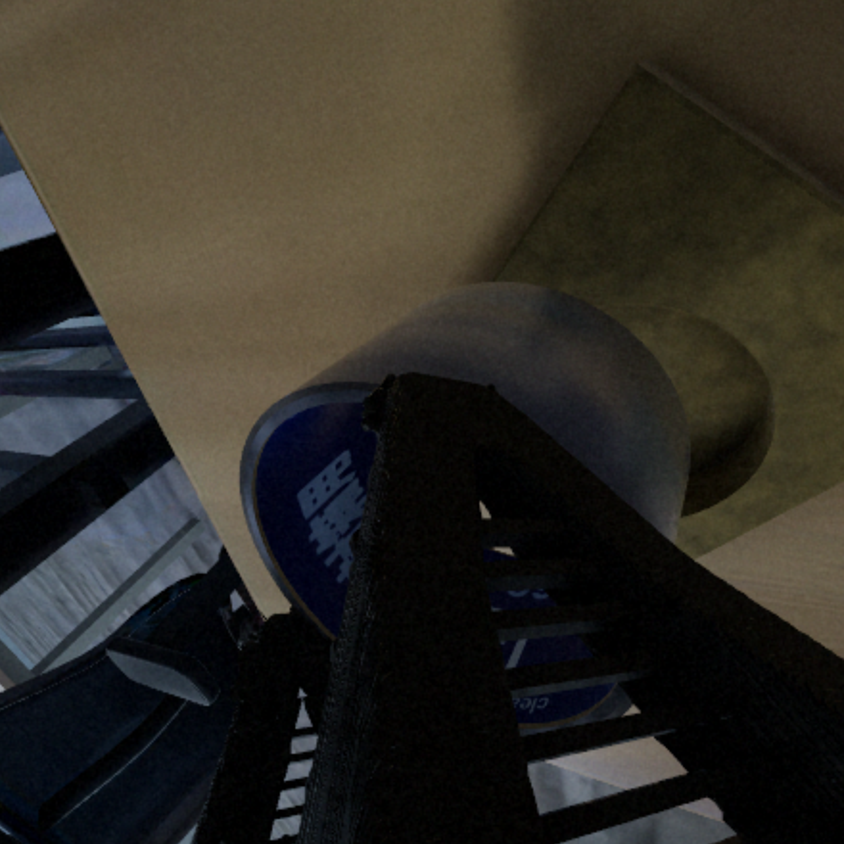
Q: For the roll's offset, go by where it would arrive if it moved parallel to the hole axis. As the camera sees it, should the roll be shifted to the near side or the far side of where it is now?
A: the far side
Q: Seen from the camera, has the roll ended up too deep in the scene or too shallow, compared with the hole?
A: Too shallow
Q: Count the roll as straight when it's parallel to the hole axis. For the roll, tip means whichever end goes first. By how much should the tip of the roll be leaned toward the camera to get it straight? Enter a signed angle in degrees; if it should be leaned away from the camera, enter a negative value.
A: 2°
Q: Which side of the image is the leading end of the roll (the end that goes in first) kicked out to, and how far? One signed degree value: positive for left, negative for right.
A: -5°
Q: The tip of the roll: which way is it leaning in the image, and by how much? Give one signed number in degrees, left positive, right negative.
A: -5°
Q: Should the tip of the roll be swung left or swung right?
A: It should be swung left.
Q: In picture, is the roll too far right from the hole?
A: No
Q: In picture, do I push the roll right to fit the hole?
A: Yes
